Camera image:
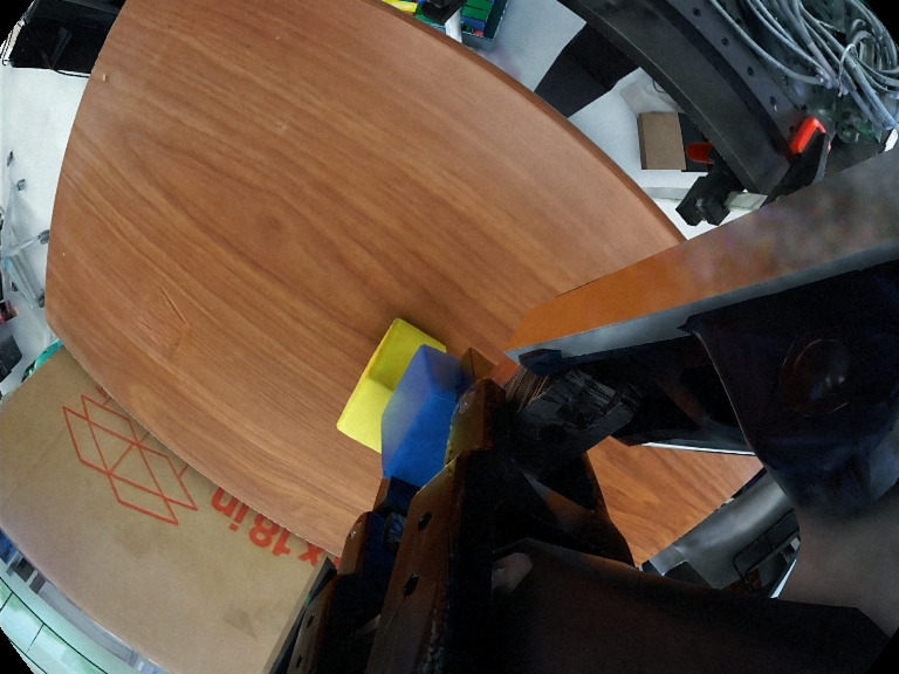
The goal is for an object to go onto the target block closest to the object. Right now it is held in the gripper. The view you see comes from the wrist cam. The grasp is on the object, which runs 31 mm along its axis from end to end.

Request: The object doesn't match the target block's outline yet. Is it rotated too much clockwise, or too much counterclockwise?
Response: It's rotated too much counterclockwise.
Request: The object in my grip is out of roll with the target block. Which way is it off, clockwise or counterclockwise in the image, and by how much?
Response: Counterclockwise, by 3°.
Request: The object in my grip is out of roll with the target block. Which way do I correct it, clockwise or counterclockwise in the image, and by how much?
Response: Clockwise, by 3°.
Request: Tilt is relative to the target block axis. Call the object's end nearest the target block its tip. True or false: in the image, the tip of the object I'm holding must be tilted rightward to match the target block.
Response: True
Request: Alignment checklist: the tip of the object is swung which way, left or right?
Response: left
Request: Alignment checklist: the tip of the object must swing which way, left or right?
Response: right
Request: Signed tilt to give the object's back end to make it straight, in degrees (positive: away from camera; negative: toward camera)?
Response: +5°
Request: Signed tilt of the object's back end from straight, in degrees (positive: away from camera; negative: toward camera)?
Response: -5°
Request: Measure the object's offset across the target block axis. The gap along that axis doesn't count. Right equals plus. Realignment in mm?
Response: -17 mm
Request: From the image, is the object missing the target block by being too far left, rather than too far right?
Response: No
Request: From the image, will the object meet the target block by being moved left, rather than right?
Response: Yes
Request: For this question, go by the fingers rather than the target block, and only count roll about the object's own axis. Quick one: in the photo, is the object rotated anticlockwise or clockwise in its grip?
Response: It's rotated anticlockwise in its grip.
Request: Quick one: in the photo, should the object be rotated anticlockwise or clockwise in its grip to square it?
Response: It should be rotated clockwise in its grip.
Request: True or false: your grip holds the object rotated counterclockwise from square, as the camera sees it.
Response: True
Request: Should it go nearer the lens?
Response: No
